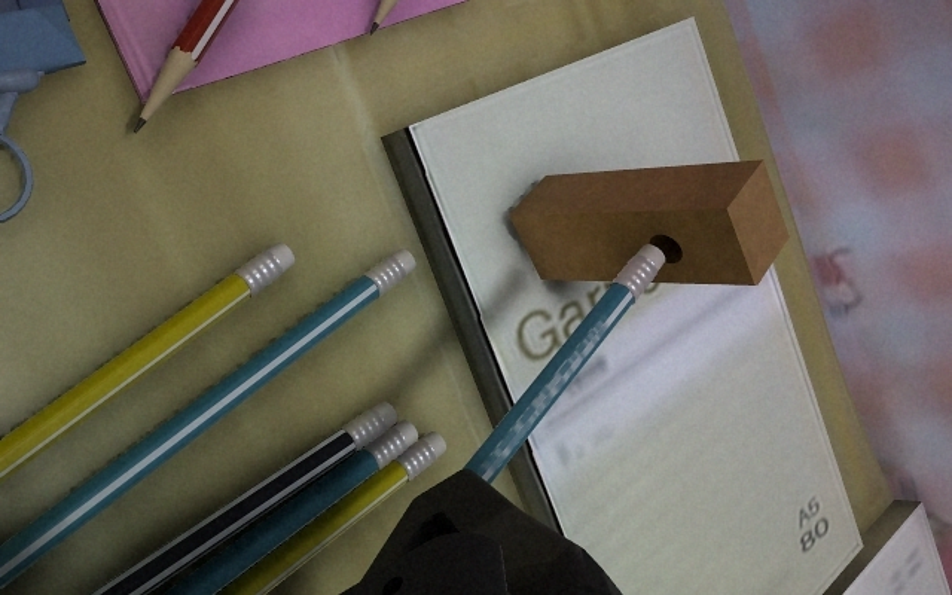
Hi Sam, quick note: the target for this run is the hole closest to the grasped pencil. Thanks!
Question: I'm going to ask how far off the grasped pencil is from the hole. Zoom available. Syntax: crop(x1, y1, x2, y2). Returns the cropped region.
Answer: crop(590, 180, 740, 330)
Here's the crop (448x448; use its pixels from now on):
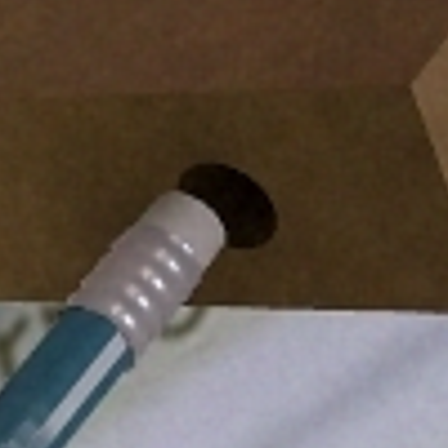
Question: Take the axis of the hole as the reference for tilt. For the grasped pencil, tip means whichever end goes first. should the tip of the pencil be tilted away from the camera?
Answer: yes
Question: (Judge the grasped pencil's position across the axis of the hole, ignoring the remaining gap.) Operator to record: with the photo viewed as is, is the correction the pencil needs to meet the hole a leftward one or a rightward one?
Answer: Rightward
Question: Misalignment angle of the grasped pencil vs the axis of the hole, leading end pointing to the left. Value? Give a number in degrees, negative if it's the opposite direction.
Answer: -1
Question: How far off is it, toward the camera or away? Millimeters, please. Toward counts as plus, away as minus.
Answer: +1.5 mm
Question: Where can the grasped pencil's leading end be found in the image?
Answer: [193, 218]
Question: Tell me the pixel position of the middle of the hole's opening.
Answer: [226, 206]
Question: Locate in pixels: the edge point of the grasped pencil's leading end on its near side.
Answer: [208, 198]
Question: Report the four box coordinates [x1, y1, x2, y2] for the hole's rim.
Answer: [177, 162, 276, 249]
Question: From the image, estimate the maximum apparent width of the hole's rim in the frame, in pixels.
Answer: 109
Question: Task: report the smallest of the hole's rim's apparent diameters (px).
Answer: 72
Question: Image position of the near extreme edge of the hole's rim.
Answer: [249, 176]
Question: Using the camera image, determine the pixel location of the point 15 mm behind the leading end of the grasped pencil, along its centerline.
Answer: [96, 338]
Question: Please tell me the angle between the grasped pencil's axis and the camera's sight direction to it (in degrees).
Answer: 54
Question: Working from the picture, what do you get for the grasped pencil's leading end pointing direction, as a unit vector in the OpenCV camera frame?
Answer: [0.59, -0.66, 0.46]
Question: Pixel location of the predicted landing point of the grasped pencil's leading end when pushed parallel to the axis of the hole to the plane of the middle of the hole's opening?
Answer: [219, 185]
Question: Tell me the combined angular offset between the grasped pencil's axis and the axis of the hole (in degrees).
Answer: 5
